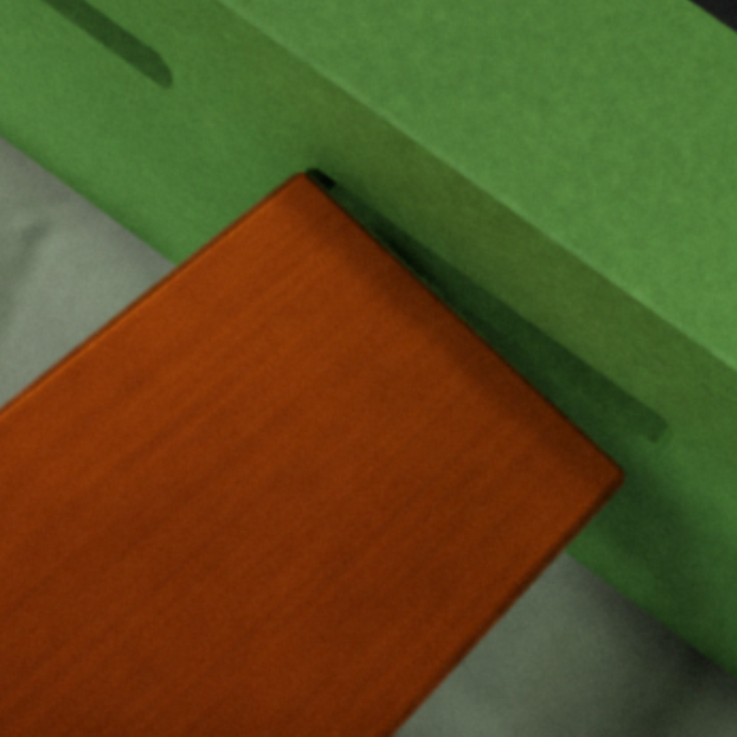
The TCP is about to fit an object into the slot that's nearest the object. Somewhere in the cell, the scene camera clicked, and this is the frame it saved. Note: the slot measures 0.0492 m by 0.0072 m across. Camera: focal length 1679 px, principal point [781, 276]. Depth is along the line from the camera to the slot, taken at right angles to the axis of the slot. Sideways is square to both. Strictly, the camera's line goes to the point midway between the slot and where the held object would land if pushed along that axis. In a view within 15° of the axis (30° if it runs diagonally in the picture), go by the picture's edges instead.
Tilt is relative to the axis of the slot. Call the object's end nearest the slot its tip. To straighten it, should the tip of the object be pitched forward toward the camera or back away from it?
The tip should be pitched forward toward the camera.
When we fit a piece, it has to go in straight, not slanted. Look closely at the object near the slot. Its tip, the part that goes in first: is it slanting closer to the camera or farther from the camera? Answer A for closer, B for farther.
B
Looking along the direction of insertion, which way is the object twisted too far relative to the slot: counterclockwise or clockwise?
clockwise
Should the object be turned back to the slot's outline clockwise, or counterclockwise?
counterclockwise
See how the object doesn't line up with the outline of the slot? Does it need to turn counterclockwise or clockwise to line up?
counterclockwise
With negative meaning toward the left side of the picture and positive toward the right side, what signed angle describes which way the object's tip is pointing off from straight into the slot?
+5°
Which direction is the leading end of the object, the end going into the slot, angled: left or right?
right
